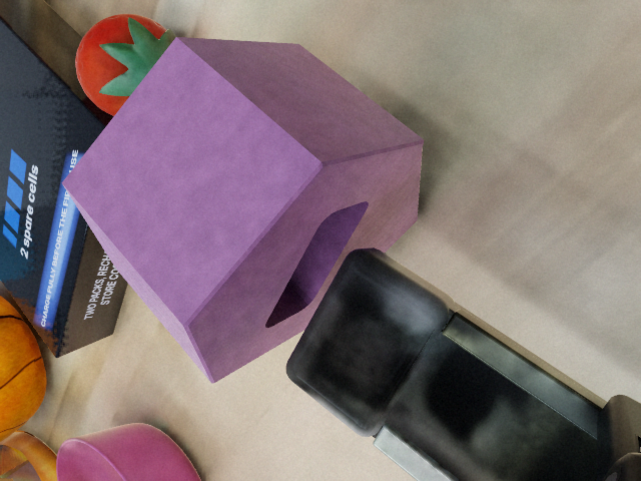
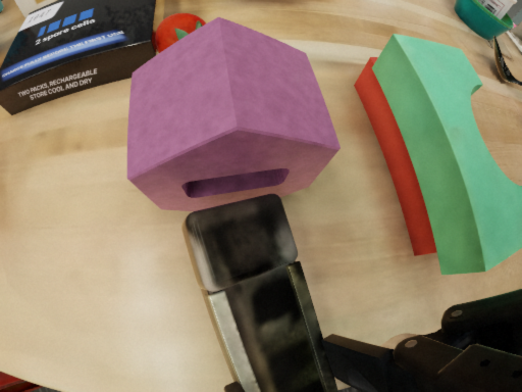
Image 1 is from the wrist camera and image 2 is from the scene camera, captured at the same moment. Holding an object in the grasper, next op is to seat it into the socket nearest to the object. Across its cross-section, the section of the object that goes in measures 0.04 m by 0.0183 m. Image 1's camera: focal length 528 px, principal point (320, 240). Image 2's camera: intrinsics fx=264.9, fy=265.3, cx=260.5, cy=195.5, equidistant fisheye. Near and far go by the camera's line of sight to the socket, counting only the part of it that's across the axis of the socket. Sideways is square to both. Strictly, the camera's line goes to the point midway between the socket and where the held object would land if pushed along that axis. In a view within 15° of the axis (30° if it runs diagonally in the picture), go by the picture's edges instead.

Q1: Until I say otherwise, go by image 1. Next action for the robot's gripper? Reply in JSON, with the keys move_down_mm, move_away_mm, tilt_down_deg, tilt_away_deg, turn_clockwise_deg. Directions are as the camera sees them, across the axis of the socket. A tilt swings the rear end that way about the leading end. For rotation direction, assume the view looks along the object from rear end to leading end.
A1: {"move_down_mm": -5.6, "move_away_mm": 0.3, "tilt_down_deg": 9, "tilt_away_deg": 1, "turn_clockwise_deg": -20}
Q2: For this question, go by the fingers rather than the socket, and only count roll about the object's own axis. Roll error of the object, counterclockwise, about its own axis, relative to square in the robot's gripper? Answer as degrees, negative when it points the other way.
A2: -7
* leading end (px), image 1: (325, 305)
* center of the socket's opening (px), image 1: (315, 267)
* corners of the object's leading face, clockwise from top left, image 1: (348, 245), (369, 244), (305, 355), (278, 368)
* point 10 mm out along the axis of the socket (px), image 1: (341, 291)
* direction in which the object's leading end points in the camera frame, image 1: [-0.78, -0.52, 0.35]
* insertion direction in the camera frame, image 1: [-0.68, -0.64, 0.35]
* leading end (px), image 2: (229, 204)
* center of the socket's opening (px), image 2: (236, 183)
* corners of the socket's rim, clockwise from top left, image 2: (179, 183), (291, 166), (282, 184), (189, 199)
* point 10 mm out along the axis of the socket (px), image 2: (240, 206)
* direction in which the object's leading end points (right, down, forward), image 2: [-0.30, -0.94, 0.16]
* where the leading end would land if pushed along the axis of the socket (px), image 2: (226, 182)
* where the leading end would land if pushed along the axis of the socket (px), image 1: (301, 281)
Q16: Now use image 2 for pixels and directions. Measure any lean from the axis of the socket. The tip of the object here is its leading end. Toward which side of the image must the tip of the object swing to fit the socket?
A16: Right
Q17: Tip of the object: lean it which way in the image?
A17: Right
